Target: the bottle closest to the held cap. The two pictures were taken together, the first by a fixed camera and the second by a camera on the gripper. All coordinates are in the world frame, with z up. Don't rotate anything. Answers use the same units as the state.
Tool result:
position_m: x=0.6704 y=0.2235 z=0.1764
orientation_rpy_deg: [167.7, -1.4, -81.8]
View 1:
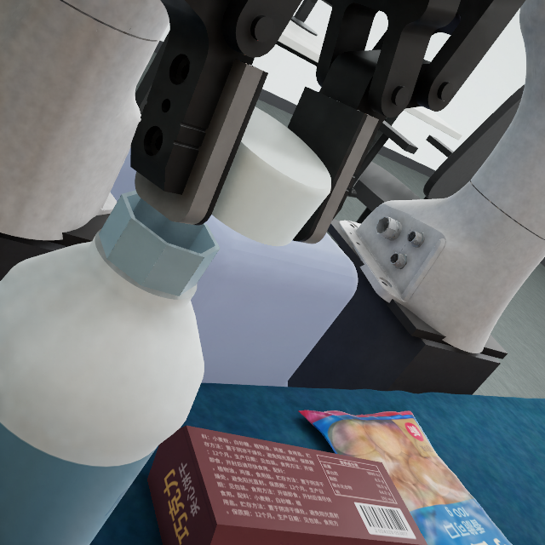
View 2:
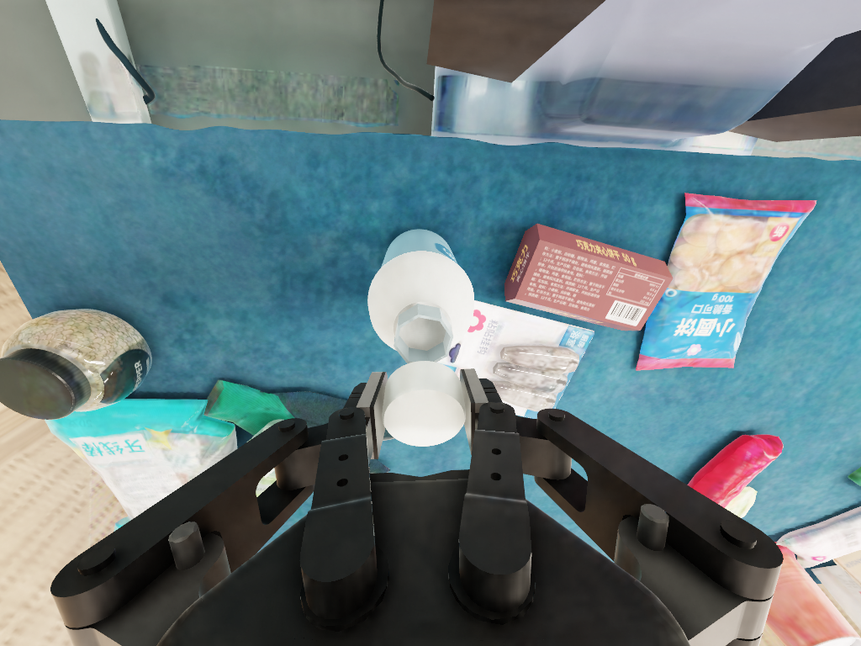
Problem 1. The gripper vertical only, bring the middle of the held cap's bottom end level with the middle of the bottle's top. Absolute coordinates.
x=0.6704 y=0.2235 z=0.1566
